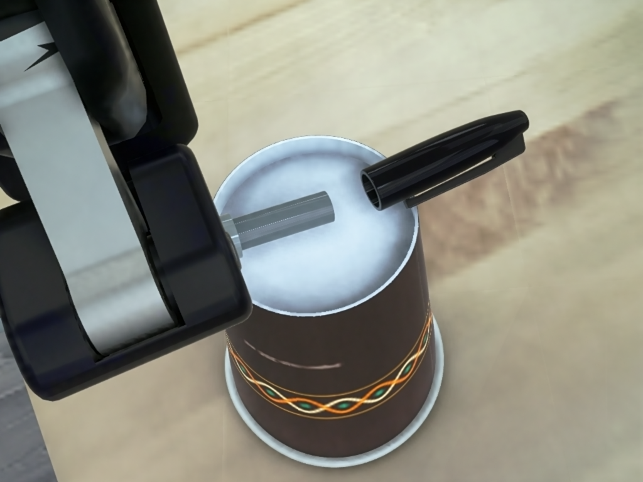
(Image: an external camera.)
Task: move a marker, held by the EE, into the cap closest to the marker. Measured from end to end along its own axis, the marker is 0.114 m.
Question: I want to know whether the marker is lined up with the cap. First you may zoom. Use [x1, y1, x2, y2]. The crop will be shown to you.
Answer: [190, 70, 410, 290]
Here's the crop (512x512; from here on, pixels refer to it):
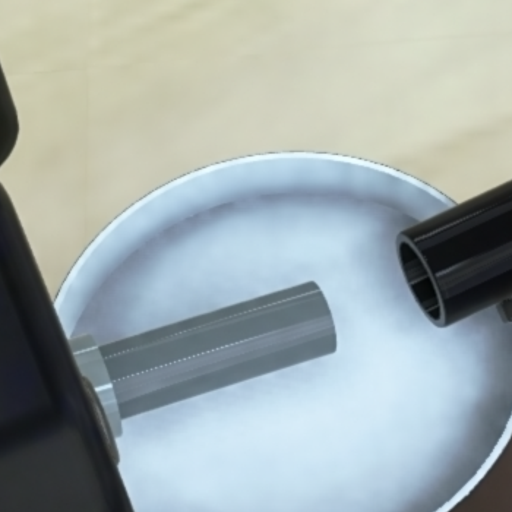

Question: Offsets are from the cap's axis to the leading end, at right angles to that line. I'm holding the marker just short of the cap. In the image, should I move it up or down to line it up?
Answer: down

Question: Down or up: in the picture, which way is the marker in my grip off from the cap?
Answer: up

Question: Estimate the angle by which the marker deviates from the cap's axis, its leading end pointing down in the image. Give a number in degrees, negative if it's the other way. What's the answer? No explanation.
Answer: 7

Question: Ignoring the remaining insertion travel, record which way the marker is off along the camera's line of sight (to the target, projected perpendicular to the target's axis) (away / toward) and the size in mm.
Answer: Toward, 3.0 mm

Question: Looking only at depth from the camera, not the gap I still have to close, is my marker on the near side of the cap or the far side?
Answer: It's on the near side.

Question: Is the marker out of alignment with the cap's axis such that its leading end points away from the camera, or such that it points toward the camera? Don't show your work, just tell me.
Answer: Away
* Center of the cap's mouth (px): (419, 281)
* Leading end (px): (321, 317)
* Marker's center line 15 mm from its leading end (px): (201, 354)
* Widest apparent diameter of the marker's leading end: 75 px
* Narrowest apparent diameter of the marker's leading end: 20 px
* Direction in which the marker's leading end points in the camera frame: [0.92, -0.30, 0.24]
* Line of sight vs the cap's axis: 75°
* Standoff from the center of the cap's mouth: 13.4 mm
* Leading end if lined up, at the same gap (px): (321, 327)
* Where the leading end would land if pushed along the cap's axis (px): (422, 270)
